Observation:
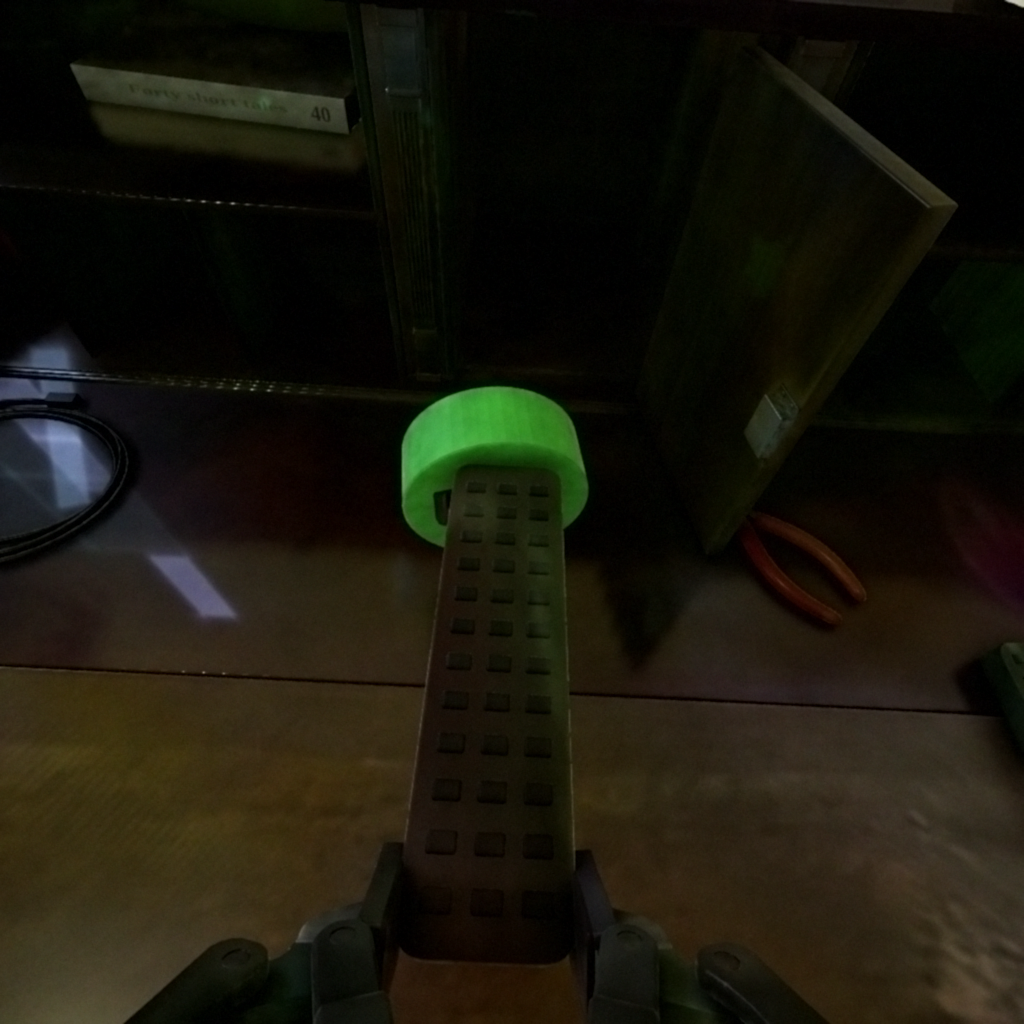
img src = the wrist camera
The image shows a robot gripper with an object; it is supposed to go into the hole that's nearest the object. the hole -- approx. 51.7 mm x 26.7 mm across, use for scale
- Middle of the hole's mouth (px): (496, 505)
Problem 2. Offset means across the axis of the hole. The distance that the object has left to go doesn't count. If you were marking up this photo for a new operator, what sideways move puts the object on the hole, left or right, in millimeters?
Left, 7 mm
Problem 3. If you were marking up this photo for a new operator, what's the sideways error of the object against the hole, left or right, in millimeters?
Right, 7 mm
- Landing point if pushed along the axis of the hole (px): (506, 471)
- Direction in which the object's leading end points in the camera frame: [0.03, -0.76, 0.65]
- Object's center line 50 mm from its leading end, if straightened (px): (521, 578)
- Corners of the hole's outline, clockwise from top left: (442, 492), (551, 485), (546, 517), (444, 524)
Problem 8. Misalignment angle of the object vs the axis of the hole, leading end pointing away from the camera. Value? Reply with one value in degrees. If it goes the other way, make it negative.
+7
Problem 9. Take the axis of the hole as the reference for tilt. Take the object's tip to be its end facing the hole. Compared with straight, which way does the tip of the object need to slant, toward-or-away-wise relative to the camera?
Toward the camera
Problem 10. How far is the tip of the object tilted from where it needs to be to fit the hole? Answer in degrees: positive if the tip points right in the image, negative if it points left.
+8°
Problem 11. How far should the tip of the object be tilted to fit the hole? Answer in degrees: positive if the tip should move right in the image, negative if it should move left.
-8°
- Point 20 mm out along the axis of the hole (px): (501, 539)
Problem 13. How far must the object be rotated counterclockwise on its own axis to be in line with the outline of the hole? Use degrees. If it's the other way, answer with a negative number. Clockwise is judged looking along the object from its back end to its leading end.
+1
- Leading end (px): (507, 479)
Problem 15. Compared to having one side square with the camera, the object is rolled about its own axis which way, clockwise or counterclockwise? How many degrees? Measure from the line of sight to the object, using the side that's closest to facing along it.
Clockwise, 1°
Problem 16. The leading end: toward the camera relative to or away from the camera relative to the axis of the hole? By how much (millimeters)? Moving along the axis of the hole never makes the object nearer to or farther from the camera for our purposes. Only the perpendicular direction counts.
Toward, 26 mm
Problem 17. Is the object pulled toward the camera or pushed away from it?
pulled
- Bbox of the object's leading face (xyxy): [463, 461, 553, 495]
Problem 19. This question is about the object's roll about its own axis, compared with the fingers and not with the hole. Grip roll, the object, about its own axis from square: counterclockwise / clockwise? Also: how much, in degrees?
0°
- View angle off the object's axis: 46°
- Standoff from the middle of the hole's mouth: 5 mm
